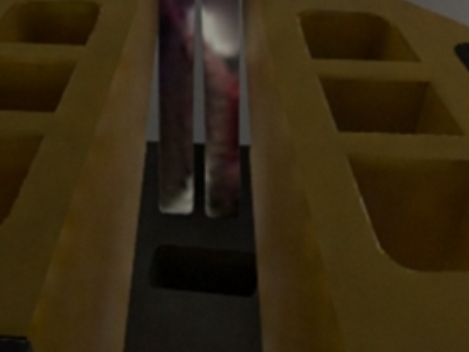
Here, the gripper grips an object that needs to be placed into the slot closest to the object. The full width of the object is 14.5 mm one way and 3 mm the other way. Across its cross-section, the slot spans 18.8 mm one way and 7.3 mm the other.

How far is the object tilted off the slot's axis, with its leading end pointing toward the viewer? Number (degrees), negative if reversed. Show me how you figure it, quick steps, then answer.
Leading end at (199, 209)
30 mm back along its center line: (198, 75)
If it were straight, that would be at (173, 72)
The difference has a component of 7.4 px toward the viewer
At about 4.33 px/mm, that's 7.4 / 4.33 = 1.7 mm
Its rear end leans asin(1.7 / 30) = 3° that way, so its leading end points away from the viewer
So: -3

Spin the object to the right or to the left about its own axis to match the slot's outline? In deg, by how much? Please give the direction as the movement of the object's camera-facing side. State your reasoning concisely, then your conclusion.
Across its leading end, its midline runs from (159, 207) to (239, 210)
Matched to the slot, that would run from (160, 202) to (239, 216)
So it's rolled about 9° to the right
So: Left, 9°

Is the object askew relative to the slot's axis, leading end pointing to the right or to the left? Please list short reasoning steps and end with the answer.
Leading end at (199, 209)
30 mm back along its center line: (198, 75)
If it were straight, that would be at (173, 72)
The difference has a component of 24.2 px to the right
At about 6.0 px/mm, that's 24.2 / 6.0 = 4.0 mm
Its rear end leans asin(4.0 / 30) = 8° that way, so its leading end points to the left
So: Left

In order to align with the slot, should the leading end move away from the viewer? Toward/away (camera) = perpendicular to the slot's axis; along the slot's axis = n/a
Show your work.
Leading end at (199, 209), slot at (203, 269)
Gap along the axis ≈ 3.4 mm
Pushed straight in, it lands at (202, 223)
Its miss has a component of 44.7 px away from the viewer
Scale that way ≈ 5.62 px/mm
Offset = 44.7 / 5.62 = 8.0 mm
So: No

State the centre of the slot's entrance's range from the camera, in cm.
13.4 cm

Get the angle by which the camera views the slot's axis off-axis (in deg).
36°

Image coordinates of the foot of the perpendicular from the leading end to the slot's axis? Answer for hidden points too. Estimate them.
(200, 254)
